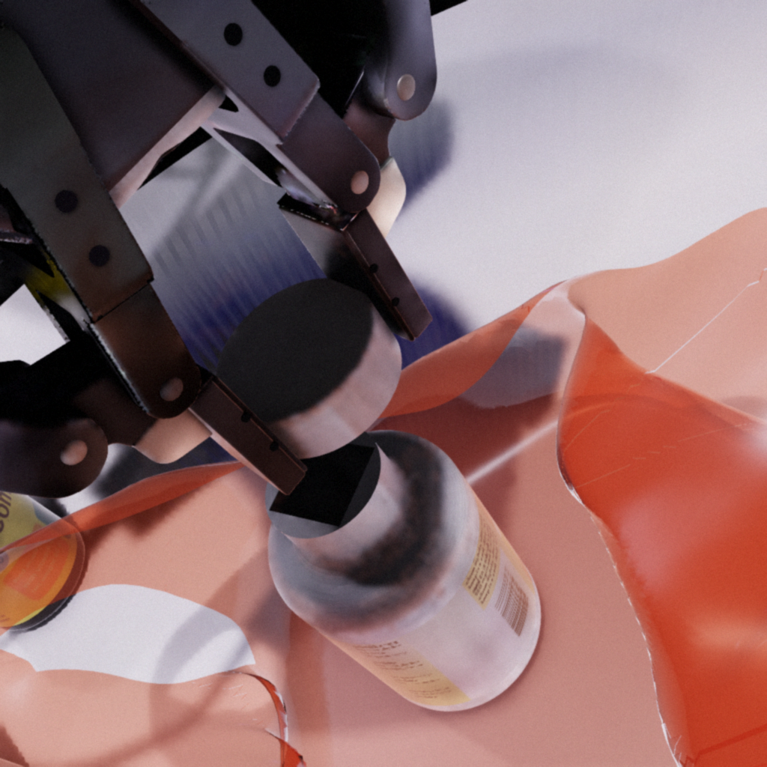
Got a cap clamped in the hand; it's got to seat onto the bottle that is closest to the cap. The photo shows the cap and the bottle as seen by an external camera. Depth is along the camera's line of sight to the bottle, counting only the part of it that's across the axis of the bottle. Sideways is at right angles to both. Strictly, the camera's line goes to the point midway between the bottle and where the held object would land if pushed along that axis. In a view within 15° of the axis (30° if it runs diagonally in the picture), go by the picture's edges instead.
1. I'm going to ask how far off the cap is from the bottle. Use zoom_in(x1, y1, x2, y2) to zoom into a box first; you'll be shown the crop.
zoom_in(210, 240, 580, 610)
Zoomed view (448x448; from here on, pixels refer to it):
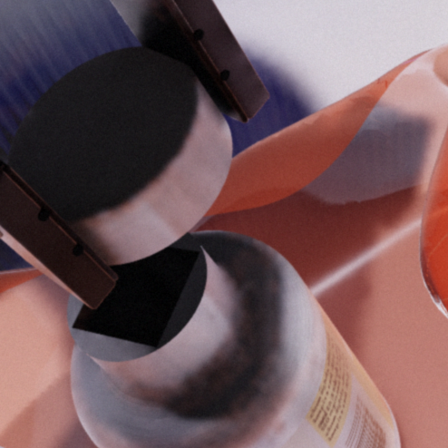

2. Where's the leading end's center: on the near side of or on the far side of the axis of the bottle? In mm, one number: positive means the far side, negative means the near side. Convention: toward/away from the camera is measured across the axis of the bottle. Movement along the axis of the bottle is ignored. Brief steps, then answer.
Leading end at [137, 174], bottle at [135, 289]
Gap along the axis ≈ 18.0 mm
Pushed straight on, it lands at [178, 226]
Its miss has a component of 19.2 px to the far side
Scale that way ≈ 3.68 px/mm
Offset = 19.2 / 3.68 = 5.2 mm
So: 5.2

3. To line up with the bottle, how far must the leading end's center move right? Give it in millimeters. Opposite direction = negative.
-14.5

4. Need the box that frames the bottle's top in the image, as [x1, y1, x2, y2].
[67, 223, 207, 360]

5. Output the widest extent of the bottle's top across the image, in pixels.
159 px

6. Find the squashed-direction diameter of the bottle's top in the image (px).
115 px

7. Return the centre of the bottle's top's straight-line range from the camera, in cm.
19.6 cm

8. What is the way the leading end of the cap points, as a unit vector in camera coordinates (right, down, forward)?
[0.42, 0.57, 0.71]

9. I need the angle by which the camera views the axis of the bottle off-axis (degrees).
43 degrees

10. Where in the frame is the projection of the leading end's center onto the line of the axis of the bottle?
[89, 240]

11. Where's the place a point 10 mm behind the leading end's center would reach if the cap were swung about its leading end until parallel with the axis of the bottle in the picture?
[111, 143]

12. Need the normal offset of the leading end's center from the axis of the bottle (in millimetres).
15.4 mm
